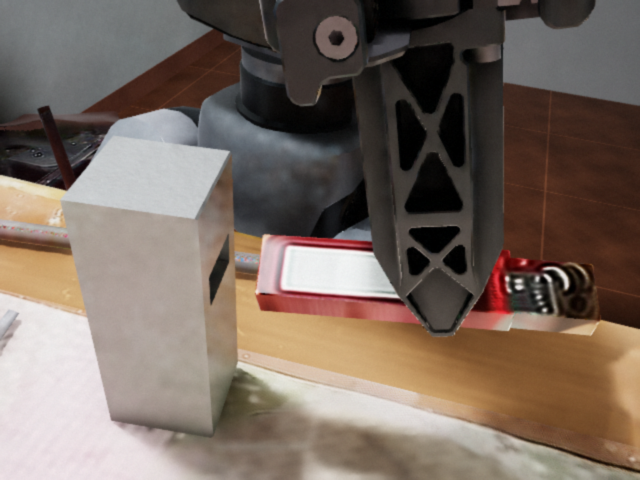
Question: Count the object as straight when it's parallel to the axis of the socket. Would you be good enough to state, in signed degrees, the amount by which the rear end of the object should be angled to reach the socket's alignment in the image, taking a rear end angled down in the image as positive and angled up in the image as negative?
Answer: +5°
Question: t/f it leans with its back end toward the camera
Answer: true
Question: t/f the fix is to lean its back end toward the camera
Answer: false
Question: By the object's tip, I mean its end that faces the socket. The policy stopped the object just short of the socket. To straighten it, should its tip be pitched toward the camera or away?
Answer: Its tip should be pitched toward the camera.
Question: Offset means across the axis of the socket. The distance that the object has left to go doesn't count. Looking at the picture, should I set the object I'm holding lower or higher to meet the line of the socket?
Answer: lower
